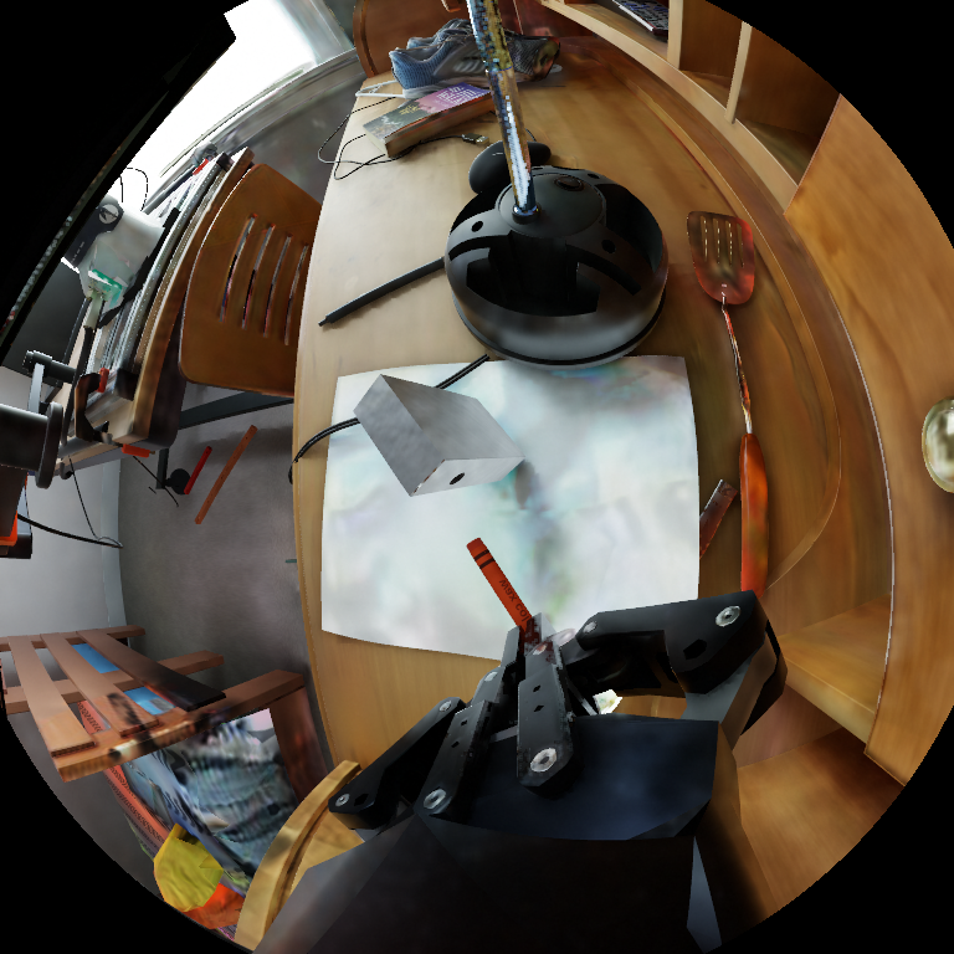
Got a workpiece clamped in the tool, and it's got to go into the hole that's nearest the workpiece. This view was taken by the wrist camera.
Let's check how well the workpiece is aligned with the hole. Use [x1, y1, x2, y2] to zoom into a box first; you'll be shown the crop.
[340, 420, 530, 610]
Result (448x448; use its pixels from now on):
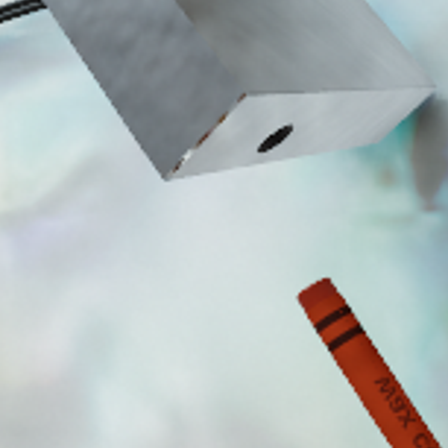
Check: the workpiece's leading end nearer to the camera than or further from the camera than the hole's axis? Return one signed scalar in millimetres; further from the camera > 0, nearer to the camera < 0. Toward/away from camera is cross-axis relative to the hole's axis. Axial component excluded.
-9.7
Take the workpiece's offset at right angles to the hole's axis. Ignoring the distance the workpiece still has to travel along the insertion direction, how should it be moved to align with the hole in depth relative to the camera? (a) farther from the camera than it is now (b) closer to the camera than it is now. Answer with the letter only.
a
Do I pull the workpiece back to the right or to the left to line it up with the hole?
right
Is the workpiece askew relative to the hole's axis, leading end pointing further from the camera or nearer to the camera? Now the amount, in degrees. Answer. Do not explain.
3° further
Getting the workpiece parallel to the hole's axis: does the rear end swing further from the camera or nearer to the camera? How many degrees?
3° further
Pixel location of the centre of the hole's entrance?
(275,139)
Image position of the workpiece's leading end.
(312,286)
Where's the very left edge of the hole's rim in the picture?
(257,152)
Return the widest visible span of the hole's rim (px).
45
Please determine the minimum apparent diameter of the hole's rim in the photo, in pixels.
13
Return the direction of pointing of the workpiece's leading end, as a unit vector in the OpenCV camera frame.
[-0.53, -0.79, 0.31]
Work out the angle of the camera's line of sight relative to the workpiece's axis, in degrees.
80
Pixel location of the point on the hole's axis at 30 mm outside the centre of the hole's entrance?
(360,250)
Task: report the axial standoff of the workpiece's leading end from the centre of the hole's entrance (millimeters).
31.1
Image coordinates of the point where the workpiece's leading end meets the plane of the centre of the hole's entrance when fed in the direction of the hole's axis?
(221,163)
